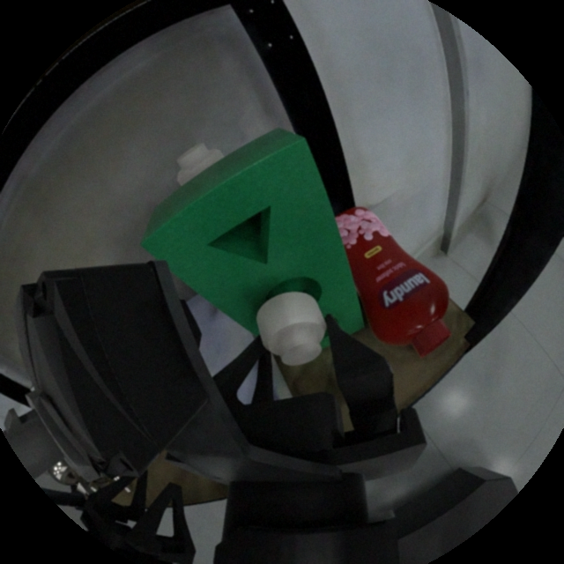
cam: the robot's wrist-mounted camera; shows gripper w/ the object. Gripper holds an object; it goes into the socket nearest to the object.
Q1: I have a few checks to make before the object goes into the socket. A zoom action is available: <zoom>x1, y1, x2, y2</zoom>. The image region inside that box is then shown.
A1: <zoom>220, 260, 380, 420</zoom>
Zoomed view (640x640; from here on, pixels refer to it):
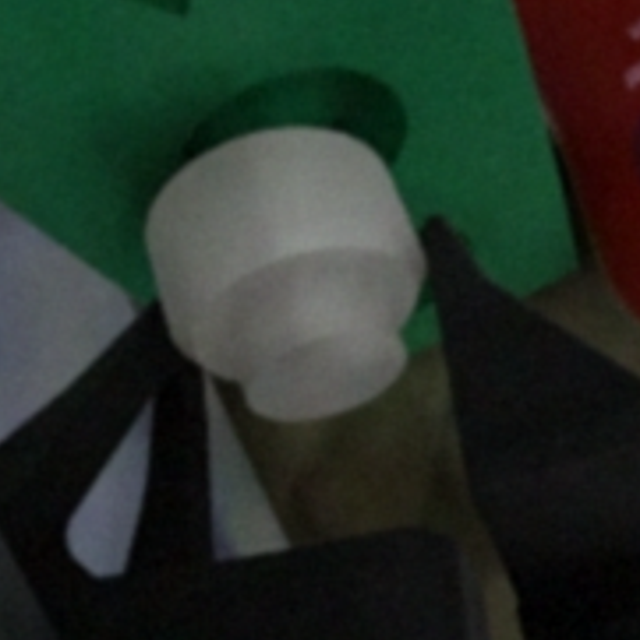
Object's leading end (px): (272, 221)
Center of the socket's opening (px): (295, 158)
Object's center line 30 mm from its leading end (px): (320, 362)
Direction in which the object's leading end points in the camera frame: [-0.24, -0.65, 0.72]
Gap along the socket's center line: 12.9 mm
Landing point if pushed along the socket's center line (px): (251, 167)
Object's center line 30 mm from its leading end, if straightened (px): (327, 367)
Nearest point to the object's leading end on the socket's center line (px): (317, 211)
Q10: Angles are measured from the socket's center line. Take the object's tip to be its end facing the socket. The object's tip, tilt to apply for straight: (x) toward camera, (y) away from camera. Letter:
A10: x
